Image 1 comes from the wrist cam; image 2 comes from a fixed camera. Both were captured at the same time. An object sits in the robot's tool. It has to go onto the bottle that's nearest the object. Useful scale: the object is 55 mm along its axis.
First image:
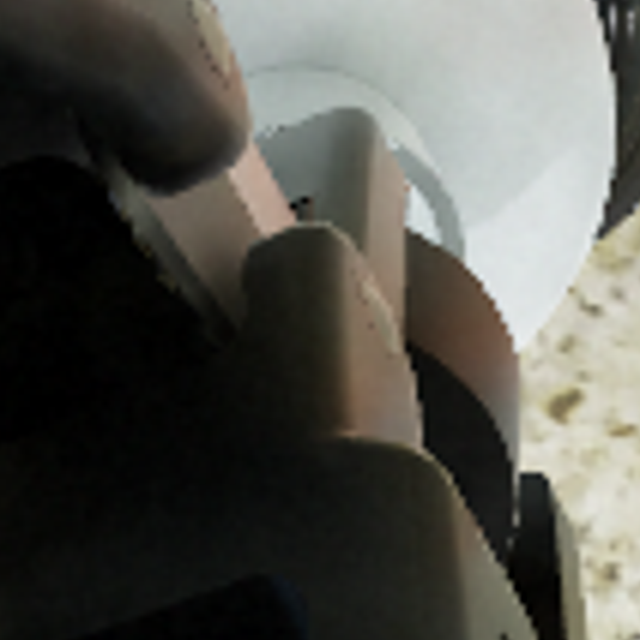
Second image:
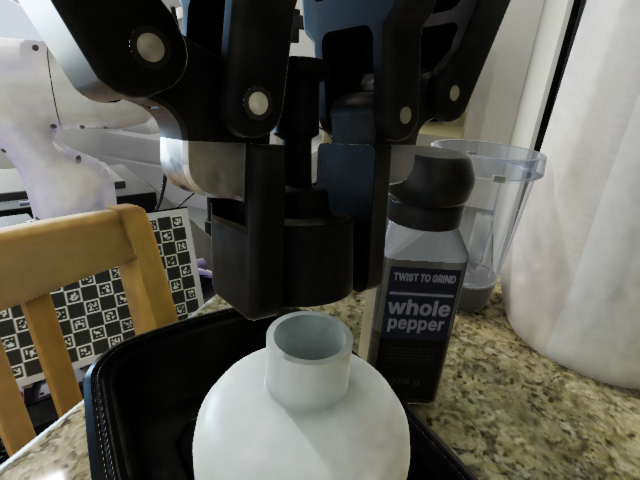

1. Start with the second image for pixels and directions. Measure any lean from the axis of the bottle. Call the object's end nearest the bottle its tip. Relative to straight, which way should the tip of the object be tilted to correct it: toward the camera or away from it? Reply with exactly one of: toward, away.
away

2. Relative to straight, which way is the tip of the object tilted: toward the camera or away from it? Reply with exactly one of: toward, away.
toward

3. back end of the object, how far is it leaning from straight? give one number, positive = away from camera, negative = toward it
+11°

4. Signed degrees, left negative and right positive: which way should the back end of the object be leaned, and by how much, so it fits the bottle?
+4°

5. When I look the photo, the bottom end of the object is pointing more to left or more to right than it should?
right

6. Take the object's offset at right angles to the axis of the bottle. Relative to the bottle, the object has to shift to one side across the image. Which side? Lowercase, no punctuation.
right

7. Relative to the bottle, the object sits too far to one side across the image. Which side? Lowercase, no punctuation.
left

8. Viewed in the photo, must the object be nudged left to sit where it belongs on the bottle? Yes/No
No
